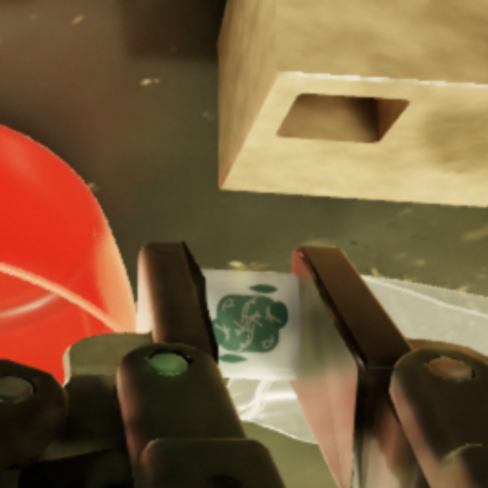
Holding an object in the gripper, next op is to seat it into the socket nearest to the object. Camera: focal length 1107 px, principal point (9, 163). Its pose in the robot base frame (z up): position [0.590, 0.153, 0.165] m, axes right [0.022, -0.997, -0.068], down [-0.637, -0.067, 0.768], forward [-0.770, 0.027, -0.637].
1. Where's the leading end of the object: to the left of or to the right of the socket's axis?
Left
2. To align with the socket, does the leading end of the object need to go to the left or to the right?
Right
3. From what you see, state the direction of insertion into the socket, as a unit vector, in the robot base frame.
[0.31, 0.00, -0.95]
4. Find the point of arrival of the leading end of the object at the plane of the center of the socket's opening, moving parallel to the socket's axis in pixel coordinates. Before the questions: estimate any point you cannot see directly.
(237, 121)
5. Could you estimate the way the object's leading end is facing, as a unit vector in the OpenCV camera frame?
[0.05, -0.98, 0.19]
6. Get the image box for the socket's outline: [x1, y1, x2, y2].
[273, 92, 412, 143]
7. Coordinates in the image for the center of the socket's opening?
(340, 119)
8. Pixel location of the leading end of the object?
(237, 275)
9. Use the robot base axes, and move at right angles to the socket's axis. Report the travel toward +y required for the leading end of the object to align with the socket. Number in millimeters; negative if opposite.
-16.0
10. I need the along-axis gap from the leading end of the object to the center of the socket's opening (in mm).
26.3
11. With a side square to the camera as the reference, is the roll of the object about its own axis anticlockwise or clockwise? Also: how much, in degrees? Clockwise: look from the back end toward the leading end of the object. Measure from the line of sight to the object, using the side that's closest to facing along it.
11 degrees clockwise
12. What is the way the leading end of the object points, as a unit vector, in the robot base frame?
[0.48, 0.02, -0.88]
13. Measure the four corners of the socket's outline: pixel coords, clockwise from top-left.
(298, 92), (412, 99), (377, 143), (273, 136)
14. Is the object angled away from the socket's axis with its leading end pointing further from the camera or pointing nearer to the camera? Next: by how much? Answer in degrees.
11 degrees nearer
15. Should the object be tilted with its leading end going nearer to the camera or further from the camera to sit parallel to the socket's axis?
Further
